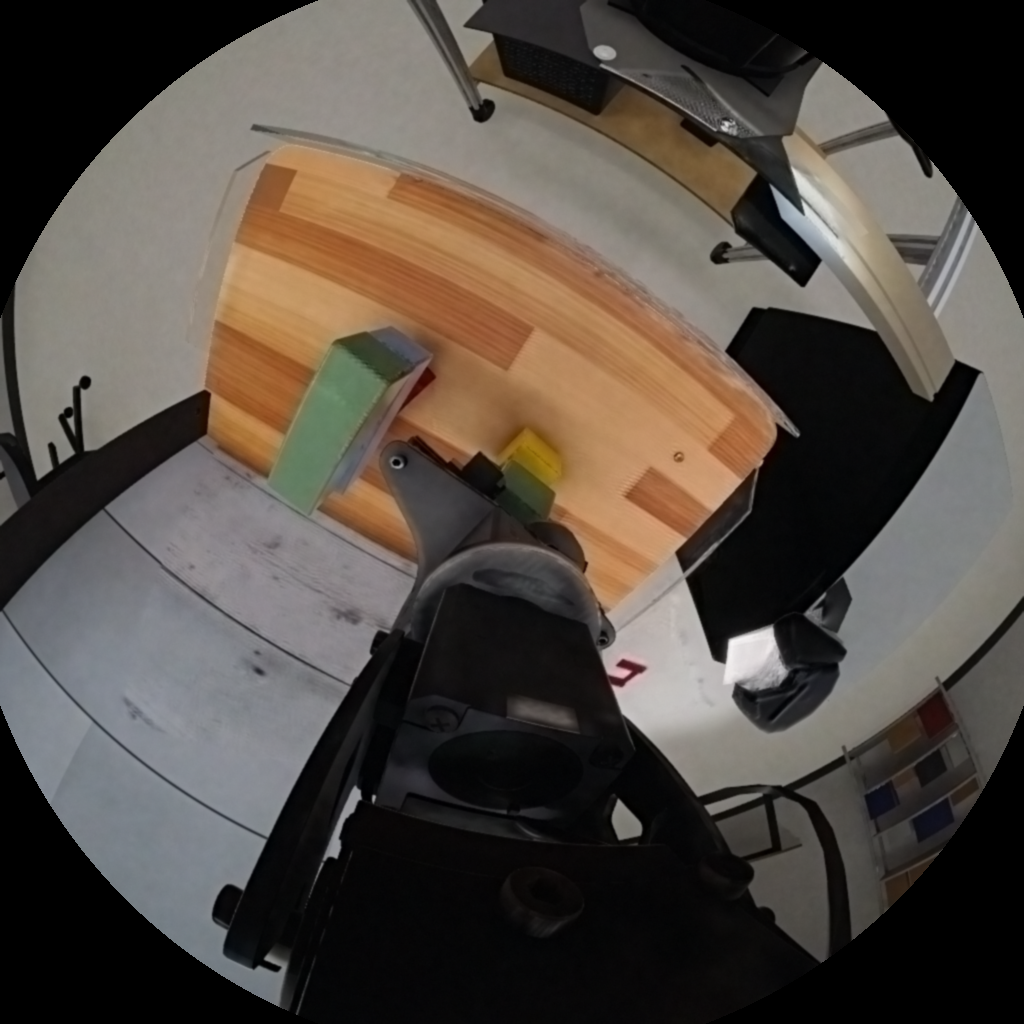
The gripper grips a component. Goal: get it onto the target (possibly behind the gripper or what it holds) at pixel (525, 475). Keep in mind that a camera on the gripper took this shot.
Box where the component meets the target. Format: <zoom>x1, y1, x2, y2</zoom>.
<zoom>430, 390, 620, 580</zoom>
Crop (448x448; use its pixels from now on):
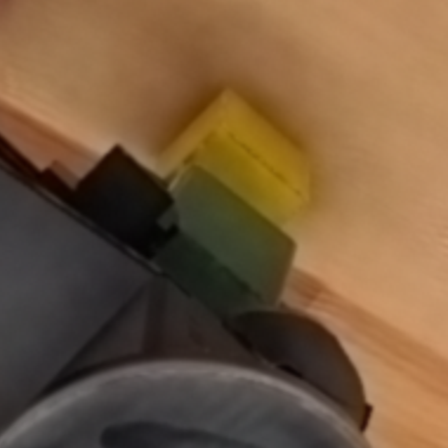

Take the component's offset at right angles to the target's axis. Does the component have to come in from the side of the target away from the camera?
No

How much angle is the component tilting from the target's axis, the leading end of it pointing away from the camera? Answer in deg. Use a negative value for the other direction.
+2

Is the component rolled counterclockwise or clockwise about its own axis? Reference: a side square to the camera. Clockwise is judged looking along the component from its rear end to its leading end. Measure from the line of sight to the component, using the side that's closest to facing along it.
Clockwise

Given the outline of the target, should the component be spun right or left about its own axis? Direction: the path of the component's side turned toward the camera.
Right

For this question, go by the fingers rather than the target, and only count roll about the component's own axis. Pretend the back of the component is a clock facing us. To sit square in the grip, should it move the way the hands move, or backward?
It should move the way the hands move, 5°.

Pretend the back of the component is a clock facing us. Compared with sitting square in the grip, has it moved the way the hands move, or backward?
It has moved backward, 5°.

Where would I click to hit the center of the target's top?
(225, 202)

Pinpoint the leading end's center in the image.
(206, 246)

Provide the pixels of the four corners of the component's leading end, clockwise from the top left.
(194, 156), (301, 243), (217, 329), (116, 250)

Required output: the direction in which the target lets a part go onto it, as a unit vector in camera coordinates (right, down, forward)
[0.10, -0.54, 0.84]

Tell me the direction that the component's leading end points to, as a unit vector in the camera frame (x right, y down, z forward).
[0.24, -0.49, 0.84]

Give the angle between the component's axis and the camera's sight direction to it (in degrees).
30 deg

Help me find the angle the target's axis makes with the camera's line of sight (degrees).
28 deg

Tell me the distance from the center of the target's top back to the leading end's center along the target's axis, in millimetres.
29.4 mm

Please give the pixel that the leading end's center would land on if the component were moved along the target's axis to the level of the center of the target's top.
(216, 185)
